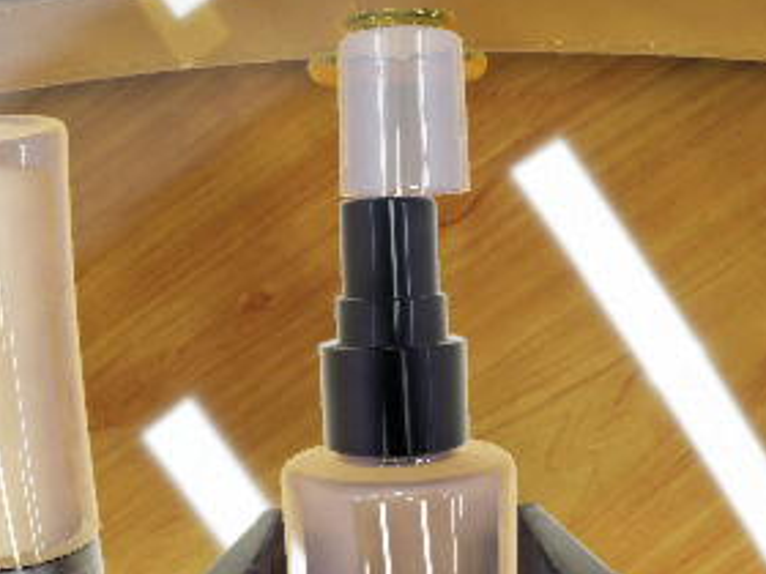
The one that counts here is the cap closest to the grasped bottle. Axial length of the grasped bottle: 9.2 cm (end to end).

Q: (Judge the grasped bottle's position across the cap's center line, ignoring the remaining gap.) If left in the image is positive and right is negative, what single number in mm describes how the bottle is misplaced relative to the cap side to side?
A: +3 mm

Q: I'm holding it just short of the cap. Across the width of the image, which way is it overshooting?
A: To the left.
